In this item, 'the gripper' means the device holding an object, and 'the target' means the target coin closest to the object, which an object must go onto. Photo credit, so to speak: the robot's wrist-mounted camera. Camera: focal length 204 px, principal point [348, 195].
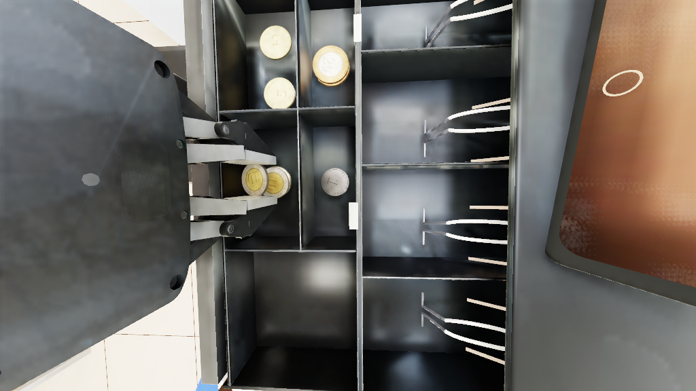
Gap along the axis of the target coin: 0.0118 m
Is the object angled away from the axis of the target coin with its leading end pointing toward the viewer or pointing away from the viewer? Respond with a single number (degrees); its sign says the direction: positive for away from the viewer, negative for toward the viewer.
-19
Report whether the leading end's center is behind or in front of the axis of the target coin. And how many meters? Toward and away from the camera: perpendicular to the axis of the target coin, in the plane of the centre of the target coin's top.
Behind, 0.0089 m
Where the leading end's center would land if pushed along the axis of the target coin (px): [263, 180]
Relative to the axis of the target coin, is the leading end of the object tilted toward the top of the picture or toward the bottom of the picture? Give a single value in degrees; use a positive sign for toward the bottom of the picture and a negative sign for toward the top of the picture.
-2
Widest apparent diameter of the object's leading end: 34 px
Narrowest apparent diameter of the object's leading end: 25 px
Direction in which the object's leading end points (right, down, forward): [0.38, -0.07, 0.92]
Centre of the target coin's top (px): [273, 183]
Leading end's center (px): [255, 179]
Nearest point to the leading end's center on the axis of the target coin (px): [266, 183]
